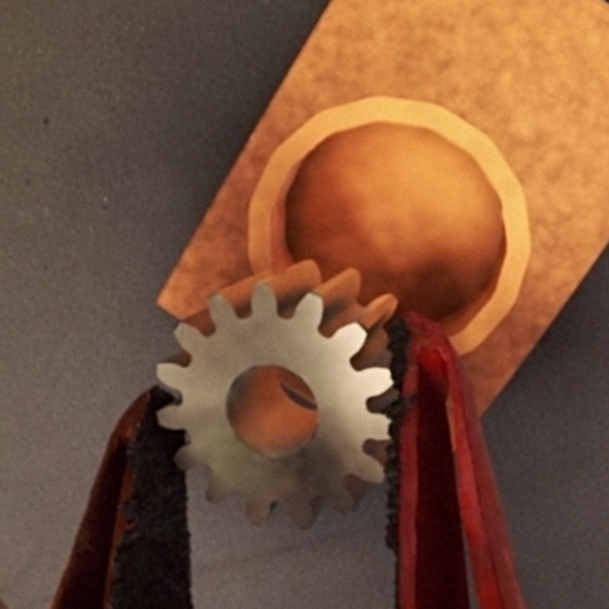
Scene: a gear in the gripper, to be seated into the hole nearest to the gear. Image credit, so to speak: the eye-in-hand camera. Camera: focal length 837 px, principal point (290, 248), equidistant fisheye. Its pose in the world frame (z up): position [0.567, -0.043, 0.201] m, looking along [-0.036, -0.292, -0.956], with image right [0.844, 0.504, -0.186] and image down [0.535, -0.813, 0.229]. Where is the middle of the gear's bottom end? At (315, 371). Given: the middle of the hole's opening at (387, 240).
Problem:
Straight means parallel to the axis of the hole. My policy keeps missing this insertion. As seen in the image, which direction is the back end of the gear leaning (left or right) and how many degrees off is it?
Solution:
Left, 9 degrees
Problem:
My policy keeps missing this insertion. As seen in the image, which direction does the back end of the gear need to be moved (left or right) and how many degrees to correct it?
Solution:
Right, 9 degrees
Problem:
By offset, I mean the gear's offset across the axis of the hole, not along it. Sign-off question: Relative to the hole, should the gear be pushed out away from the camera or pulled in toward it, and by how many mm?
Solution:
In toward the camera, 25 mm
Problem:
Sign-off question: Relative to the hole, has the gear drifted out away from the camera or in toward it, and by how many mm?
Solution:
Out away from the camera, 25 mm
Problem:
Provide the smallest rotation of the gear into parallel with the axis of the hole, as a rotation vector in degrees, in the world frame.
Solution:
[1, 9, 0]
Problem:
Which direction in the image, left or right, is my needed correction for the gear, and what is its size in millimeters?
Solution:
Right, 4 mm
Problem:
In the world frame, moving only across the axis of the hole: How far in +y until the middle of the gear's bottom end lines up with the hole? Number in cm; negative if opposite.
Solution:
+2.5
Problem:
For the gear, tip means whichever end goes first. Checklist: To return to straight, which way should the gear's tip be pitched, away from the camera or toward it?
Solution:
The tip should be pitched 3° toward the camera.
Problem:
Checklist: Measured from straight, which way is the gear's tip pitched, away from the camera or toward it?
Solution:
The tip is pitched 3° away from the camera.
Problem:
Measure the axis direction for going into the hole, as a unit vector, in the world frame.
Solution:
[0.00, 0.00, -1.00]
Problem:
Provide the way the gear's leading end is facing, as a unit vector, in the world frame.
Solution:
[0.16, -0.02, -0.99]
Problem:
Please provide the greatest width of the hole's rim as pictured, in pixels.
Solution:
238
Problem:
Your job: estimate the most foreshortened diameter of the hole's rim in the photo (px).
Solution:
231
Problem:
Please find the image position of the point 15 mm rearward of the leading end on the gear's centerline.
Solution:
(291, 393)
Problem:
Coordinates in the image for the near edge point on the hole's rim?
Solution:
(430, 128)
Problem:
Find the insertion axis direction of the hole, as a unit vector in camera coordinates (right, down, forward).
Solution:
[0.19, -0.23, 0.96]
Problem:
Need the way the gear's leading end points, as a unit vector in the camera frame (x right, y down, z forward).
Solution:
[0.31, -0.12, 0.94]
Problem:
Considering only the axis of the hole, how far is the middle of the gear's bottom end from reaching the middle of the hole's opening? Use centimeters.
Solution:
Unclear when looking along the axis: about 0.1 to 1.9 cm. A side view would settle it.
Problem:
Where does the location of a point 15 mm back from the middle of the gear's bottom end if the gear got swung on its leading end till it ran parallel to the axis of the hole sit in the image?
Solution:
(301, 403)
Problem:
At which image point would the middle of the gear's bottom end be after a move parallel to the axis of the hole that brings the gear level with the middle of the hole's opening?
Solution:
(328, 342)
